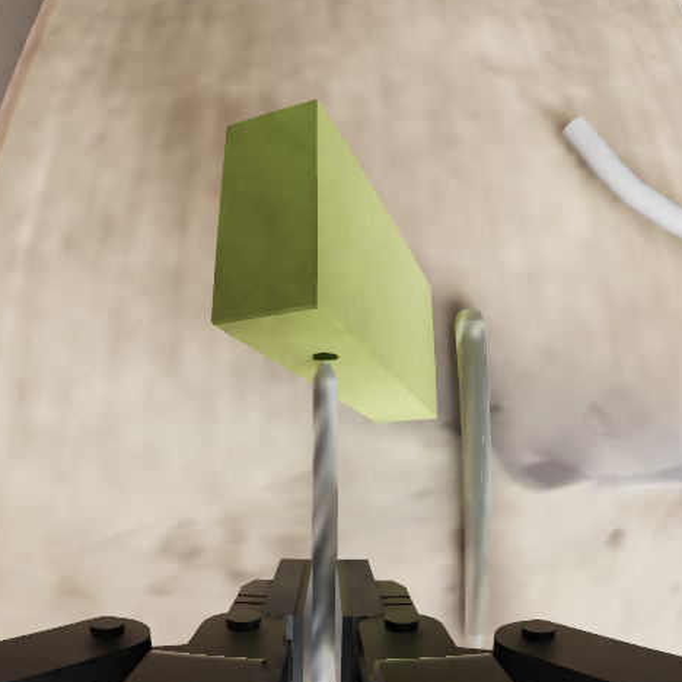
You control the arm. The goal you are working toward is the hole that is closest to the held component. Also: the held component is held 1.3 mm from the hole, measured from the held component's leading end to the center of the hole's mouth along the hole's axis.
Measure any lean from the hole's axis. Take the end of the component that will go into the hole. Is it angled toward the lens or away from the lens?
Toward the lens
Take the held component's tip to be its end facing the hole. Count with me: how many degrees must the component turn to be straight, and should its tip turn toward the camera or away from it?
13 degrees, away from the camera.
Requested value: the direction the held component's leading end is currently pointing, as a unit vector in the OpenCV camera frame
[0.00, -1.00, -0.02]
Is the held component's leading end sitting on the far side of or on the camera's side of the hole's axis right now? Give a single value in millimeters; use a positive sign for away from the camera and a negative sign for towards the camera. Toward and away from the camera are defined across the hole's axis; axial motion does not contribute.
+0.2
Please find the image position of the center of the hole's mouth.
(324, 357)
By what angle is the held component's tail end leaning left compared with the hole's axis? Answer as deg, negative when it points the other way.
0
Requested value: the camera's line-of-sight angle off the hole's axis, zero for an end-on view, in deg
73°
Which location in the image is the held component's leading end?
(325, 363)
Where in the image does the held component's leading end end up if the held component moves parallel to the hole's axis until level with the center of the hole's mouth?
(325, 357)
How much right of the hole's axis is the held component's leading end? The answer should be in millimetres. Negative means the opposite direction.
+0.1
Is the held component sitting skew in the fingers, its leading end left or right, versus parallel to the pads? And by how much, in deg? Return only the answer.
0°
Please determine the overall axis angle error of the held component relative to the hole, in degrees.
13°
